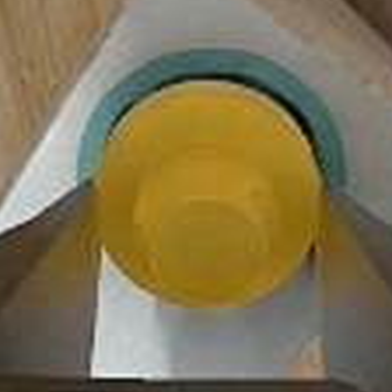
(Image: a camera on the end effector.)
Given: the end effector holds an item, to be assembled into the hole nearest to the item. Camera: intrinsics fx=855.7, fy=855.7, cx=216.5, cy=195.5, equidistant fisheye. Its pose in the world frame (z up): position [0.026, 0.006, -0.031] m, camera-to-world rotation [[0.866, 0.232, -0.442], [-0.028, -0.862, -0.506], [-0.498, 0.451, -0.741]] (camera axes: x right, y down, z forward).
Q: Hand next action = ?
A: Tilt the item's back end 7 degrees away from the camera, pivoting on its leading end. Move the item 0.7 mm right. Then guide it straight in.

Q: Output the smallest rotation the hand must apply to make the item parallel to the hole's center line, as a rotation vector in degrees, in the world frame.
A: [6, 0, -3]

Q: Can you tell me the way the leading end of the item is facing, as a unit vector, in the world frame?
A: [-0.49, -0.19, -0.85]
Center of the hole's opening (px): (211, 178)
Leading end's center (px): (207, 187)
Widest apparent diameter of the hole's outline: 225 px
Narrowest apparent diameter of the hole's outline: 203 px
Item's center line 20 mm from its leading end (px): (205, 227)
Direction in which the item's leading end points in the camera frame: [0.00, -0.33, 0.94]
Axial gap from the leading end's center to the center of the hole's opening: 3.2 mm
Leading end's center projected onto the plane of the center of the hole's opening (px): (207, 180)
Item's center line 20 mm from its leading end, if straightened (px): (206, 240)
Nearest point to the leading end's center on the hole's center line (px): (211, 185)
